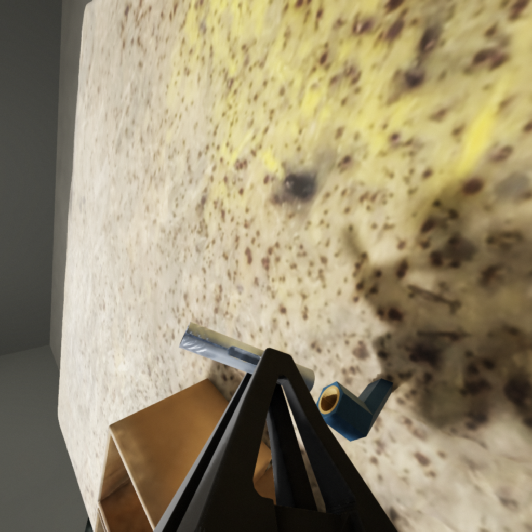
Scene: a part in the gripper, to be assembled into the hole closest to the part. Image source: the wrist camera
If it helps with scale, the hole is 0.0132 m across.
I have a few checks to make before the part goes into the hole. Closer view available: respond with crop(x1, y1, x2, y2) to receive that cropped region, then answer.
crop(210, 300, 370, 460)
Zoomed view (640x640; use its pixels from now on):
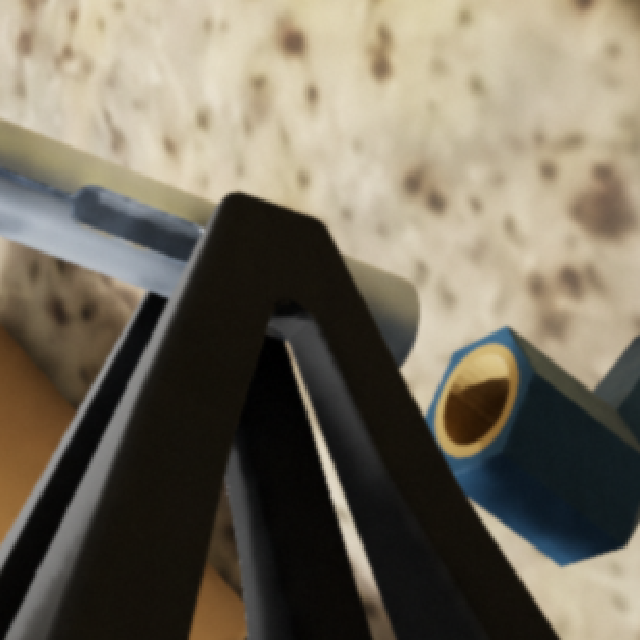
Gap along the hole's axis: 20.0 mm
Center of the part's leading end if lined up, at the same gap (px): (370,317)
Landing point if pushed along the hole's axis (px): (502,410)
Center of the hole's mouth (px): (475,398)
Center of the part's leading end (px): (392,326)
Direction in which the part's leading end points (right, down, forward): [0.88, 0.42, 0.22]
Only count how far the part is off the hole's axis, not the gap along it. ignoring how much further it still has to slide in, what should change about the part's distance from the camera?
make it farther
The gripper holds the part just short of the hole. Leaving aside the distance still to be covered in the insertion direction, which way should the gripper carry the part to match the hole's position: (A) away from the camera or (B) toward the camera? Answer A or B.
A
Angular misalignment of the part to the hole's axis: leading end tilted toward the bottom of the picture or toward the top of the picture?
Up
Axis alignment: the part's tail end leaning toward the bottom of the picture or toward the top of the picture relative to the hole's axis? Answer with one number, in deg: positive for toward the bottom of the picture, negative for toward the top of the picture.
+14
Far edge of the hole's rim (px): (453,381)
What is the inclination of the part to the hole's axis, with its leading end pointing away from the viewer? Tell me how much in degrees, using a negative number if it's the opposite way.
+3
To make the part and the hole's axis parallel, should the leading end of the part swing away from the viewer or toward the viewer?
Toward
